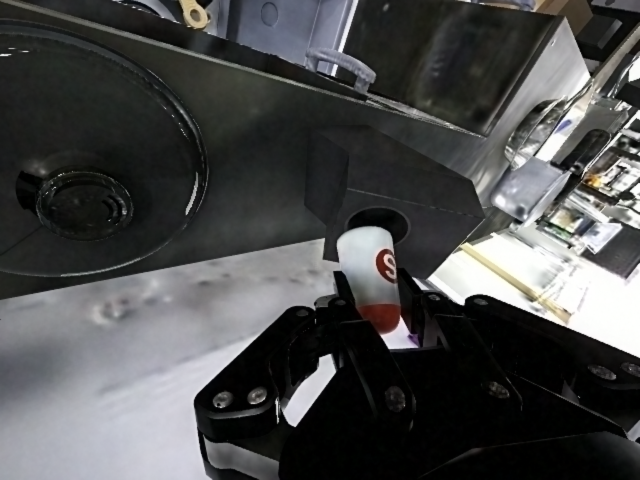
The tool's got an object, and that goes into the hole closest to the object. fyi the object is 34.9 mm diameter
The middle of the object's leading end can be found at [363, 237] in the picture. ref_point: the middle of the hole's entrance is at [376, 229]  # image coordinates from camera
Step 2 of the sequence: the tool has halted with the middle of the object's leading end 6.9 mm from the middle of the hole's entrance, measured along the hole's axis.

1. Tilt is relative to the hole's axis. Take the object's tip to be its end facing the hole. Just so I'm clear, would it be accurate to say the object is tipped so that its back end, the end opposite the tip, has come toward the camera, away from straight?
No

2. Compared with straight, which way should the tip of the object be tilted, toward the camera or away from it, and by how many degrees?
Away from the camera, 13.9°

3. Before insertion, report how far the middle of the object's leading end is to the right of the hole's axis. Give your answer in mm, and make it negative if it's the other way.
-8.5

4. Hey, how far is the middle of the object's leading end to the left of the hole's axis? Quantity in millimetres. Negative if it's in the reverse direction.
8.5

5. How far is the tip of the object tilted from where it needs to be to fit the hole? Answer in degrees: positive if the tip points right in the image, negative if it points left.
-7.7°

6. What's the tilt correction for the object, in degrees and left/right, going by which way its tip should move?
7.7° right
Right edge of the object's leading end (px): [389, 234]
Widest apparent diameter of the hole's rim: 61 px
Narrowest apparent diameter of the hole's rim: 40 px
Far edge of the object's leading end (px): [363, 248]
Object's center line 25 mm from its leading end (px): [368, 274]
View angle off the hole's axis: 48.1°
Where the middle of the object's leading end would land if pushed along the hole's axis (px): [363, 229]
